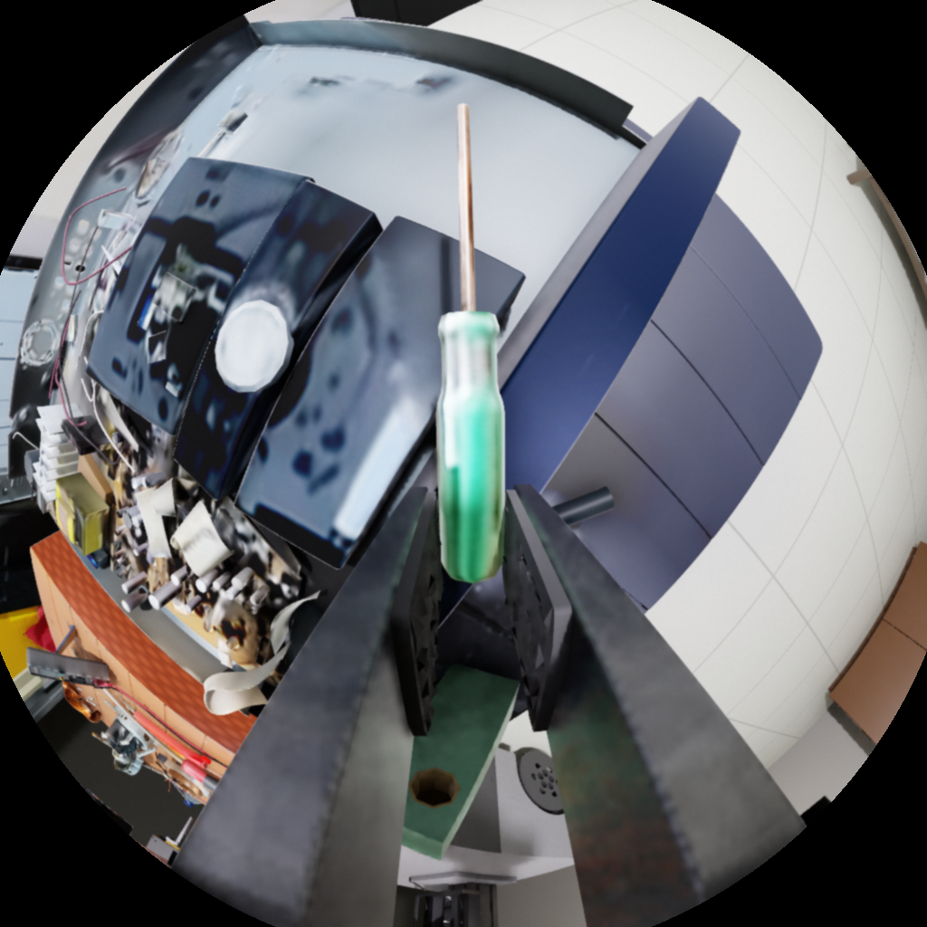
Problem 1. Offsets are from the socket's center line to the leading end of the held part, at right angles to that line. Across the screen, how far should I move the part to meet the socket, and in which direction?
6 mm to the left

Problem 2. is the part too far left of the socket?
no

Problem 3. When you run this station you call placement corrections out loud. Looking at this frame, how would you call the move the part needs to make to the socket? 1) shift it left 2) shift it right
1

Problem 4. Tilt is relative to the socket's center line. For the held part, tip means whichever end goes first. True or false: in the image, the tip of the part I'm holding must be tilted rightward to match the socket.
False

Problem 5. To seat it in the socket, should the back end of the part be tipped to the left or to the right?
right

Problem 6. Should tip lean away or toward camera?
toward
